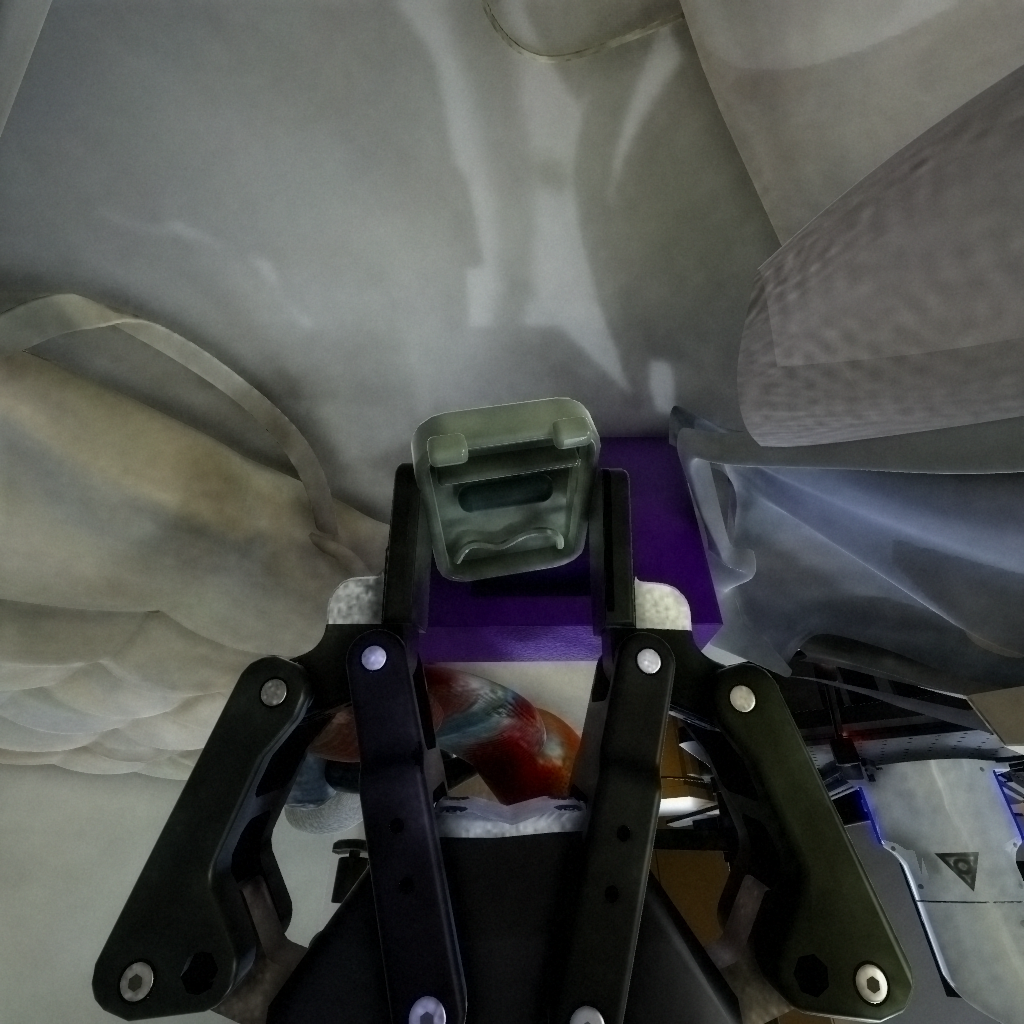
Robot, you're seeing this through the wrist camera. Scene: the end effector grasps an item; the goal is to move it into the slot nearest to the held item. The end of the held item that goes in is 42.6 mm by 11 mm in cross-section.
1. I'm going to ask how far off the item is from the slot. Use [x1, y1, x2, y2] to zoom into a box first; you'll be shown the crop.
[310, 370, 650, 710]
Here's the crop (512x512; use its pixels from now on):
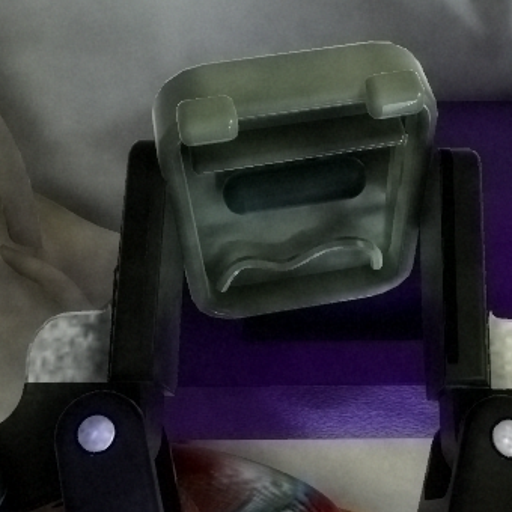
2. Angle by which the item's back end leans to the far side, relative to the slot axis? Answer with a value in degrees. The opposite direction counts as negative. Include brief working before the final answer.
If it were straight, the item would be seen about 29° from end-on
It's seen about 33° from end-on
Its back end leans 33 - 29 = 4° to the far side, so its leading end points to the near side
=> 4
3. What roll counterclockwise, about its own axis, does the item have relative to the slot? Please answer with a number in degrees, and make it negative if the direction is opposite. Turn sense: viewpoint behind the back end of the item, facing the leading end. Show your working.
Across its leading end, its midline runs from (218, 301) to (384, 273)
Matched to the slot, that would run from (218, 287) to (386, 286)
So it's rolled about 11° counterclockwise
=> 11
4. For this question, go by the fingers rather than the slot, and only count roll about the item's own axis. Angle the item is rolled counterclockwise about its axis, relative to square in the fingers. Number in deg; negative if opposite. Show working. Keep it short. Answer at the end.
Across its leading end, its midline runs from (218, 301) to (384, 273)
Square in the fingers, that would run from (218, 287) to (386, 286)
So it's rolled about 11° counterclockwise
=> 11
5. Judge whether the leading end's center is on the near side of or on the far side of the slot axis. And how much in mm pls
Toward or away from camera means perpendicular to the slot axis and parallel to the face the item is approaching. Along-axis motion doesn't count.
1.1 mm to the far side
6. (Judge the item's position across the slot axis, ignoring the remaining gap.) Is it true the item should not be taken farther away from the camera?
Yes
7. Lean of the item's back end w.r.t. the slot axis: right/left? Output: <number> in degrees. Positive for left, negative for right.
1
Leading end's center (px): (302, 286)
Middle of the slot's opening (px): (342, 313)
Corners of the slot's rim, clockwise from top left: (238, 288), (444, 287), (451, 339), (235, 341)
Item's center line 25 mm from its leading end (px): (301, 208)
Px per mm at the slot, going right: 4.8
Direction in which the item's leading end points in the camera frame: [0.01, 0.62, 0.78]
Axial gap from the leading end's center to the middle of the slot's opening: 8.6 mm
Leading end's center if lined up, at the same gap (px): (344, 293)
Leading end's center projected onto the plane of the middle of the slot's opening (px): (302, 307)
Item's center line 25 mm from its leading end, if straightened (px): (302, 215)
